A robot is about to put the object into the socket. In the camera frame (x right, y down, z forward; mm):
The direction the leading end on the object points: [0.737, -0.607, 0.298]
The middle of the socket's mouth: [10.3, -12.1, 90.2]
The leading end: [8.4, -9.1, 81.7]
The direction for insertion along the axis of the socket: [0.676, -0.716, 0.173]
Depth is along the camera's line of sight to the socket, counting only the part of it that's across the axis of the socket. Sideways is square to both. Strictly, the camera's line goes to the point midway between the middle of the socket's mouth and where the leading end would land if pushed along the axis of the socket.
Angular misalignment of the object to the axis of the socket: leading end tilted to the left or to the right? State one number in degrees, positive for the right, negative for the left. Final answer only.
6.9

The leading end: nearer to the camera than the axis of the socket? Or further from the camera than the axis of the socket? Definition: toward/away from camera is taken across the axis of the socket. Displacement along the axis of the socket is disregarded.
Nearer

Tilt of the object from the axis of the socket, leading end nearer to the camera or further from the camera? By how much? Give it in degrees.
Further, 7.5 degrees

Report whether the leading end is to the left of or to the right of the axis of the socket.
Right
